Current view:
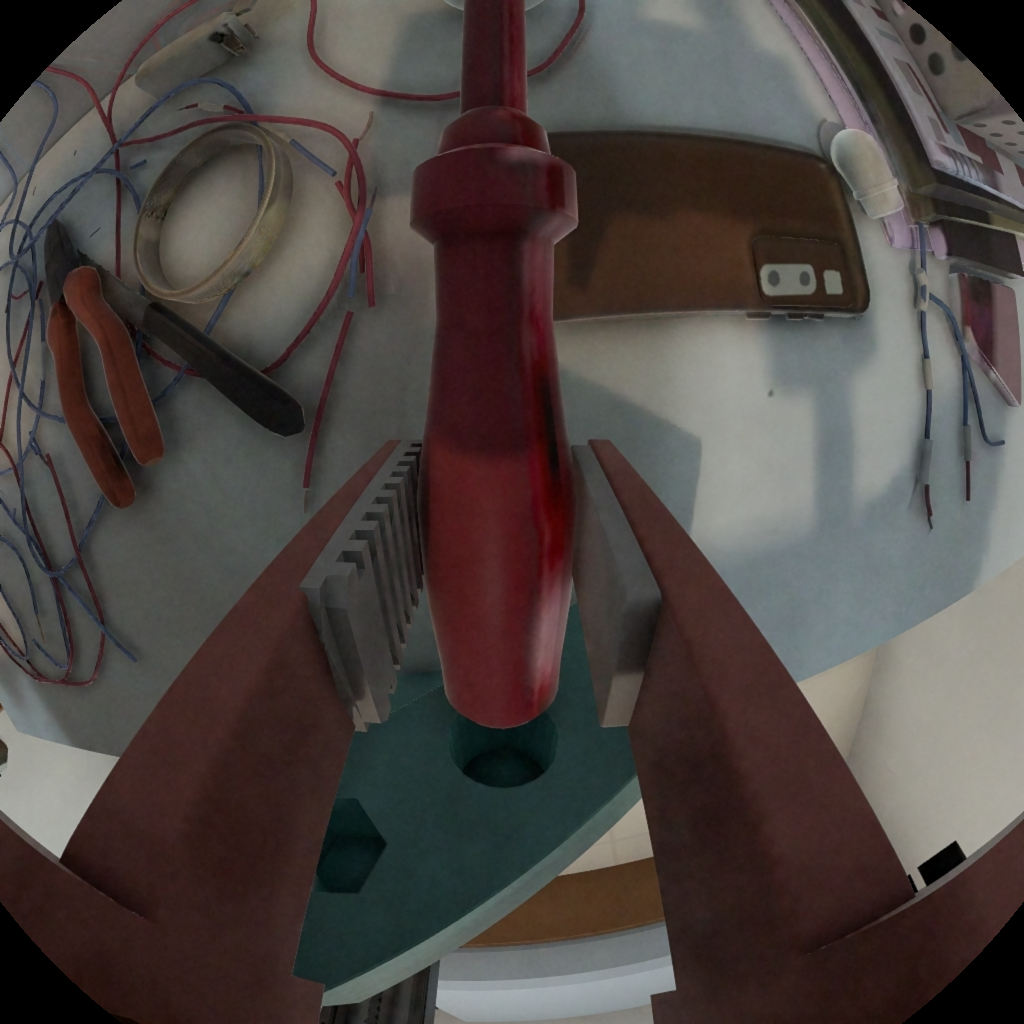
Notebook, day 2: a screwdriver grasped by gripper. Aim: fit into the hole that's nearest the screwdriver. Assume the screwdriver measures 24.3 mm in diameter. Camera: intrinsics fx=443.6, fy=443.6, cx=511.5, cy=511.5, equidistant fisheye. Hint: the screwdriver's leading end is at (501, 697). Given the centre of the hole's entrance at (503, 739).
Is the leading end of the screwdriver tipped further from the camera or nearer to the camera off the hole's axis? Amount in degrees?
Nearer, 7°

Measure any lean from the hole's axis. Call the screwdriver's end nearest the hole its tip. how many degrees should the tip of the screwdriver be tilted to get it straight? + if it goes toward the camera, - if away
-7°

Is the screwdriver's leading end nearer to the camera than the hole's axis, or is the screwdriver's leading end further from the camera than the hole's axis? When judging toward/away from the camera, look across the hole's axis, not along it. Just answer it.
Further

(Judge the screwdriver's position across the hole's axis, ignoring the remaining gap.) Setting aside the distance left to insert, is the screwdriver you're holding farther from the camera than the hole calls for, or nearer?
Farther

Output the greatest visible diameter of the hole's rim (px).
111 px

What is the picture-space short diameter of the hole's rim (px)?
92 px

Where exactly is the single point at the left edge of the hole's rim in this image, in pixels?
(447, 737)

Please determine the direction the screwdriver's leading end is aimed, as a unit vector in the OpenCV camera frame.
[0.00, 0.91, 0.41]

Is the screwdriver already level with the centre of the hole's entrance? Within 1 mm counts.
No

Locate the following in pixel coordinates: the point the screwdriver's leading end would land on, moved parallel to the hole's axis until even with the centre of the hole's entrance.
(501, 732)

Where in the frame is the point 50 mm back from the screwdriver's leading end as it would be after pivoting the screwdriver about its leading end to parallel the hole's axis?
(501, 475)
